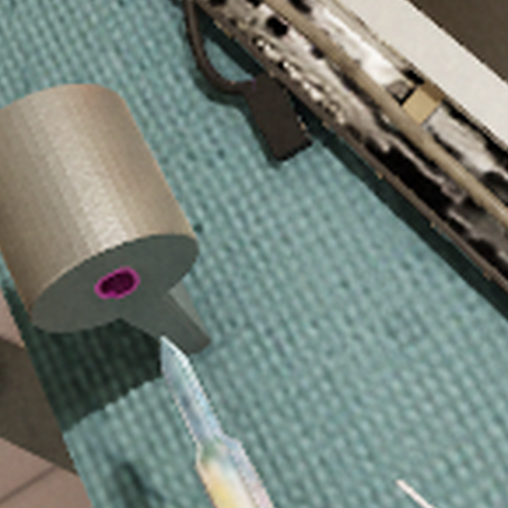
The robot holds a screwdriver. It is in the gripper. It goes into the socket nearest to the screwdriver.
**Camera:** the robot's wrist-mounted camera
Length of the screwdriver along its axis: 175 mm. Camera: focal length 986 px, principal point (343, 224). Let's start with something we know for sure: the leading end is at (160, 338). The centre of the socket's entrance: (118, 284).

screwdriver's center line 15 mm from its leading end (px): (204, 414)

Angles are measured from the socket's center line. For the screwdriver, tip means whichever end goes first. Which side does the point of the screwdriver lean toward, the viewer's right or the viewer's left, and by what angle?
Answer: The viewer's left, 4°

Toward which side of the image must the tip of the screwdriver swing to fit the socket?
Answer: Right
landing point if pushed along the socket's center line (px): (134, 285)

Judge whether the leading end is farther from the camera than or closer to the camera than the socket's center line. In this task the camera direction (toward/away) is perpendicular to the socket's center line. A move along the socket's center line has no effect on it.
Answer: farther

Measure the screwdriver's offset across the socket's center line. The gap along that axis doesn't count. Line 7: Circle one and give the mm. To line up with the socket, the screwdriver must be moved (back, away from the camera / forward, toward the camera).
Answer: Forward, toward the camera, 3.7 mm
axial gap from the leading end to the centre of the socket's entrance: 10.7 mm
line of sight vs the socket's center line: 67°
